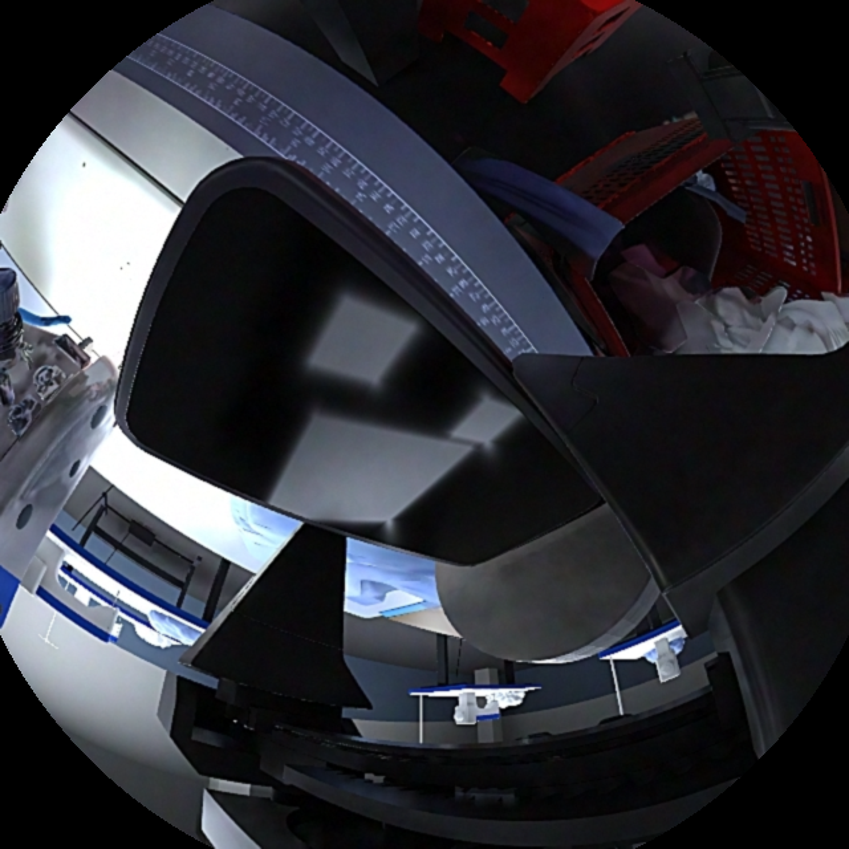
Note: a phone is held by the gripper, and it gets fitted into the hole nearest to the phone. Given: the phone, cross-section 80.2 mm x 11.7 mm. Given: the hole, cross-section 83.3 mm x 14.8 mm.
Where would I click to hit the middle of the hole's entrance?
(532, 527)

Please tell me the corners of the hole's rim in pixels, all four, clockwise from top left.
(466, 545), (601, 475), (612, 499), (467, 568)

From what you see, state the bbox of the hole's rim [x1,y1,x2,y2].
[466, 475, 612, 568]

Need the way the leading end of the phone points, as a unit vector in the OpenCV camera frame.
[0.67, 0.45, 0.60]

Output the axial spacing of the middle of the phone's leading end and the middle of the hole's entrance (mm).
6.0

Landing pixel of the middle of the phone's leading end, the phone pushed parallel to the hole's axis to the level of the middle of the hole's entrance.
(539, 532)

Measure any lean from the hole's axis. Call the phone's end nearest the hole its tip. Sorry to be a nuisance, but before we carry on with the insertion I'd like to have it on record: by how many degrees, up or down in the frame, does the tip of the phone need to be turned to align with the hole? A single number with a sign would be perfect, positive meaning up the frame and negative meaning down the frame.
-5°

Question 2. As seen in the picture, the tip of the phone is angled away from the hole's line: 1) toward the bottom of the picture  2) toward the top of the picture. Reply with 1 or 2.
2

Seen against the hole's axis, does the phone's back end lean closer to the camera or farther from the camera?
closer

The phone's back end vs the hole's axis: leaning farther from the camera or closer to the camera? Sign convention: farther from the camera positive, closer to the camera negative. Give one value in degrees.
-10

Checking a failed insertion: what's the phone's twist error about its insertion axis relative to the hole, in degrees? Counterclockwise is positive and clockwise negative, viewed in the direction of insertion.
2°

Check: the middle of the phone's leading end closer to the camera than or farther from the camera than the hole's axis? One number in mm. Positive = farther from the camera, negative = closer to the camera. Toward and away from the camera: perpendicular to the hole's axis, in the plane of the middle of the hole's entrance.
-5.4

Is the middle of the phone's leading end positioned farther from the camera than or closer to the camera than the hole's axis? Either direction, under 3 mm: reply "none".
closer
